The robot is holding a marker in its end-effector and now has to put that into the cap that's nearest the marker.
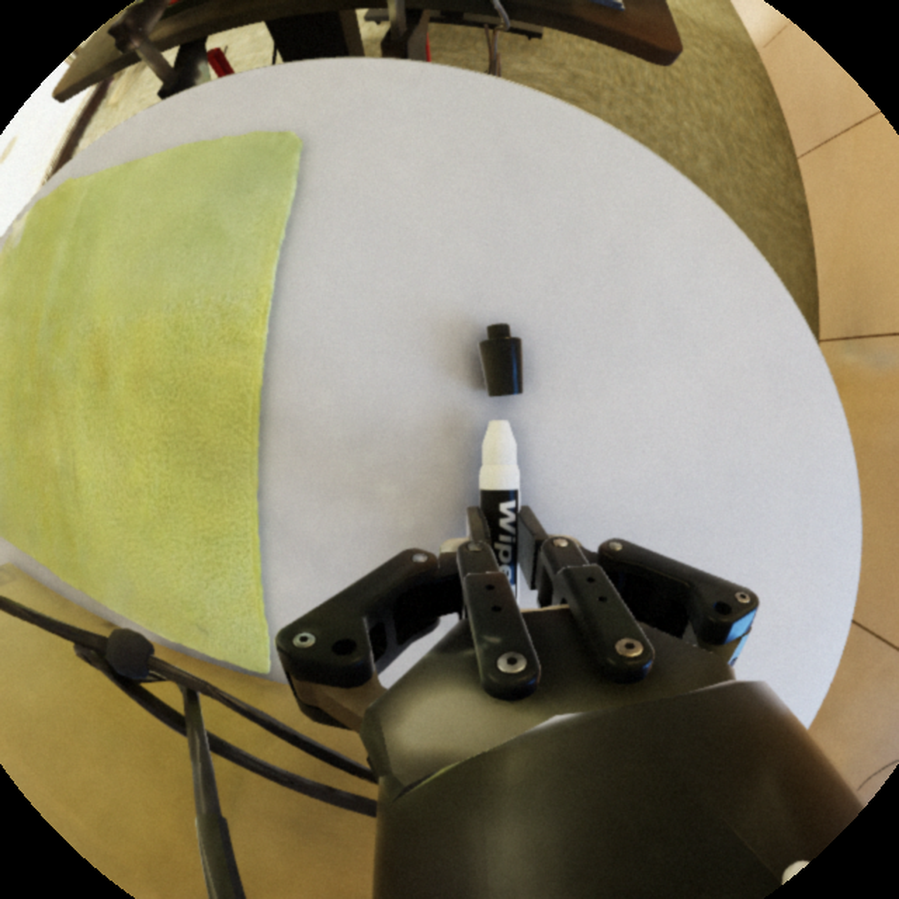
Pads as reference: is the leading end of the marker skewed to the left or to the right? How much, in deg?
0 degrees
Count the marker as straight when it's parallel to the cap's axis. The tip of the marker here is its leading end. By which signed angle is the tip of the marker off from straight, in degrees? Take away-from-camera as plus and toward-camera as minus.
+10°
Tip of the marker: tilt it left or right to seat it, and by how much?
Left by 4°
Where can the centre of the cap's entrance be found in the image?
[505, 394]
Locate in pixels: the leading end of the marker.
[499, 421]
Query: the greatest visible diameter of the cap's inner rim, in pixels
34 px
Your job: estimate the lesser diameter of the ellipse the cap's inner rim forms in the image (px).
1 px
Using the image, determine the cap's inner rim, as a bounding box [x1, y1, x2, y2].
[488, 392, 522, 396]
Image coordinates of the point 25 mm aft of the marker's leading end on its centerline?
[499, 479]
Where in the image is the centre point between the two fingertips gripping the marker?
[497, 525]
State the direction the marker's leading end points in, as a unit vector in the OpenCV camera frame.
[-0.01, -1.00, 0.02]
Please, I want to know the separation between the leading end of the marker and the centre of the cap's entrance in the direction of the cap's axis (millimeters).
11.1 mm
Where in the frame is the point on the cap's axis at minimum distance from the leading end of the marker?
[508, 420]
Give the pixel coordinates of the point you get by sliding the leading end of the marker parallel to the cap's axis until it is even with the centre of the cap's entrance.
[496, 395]
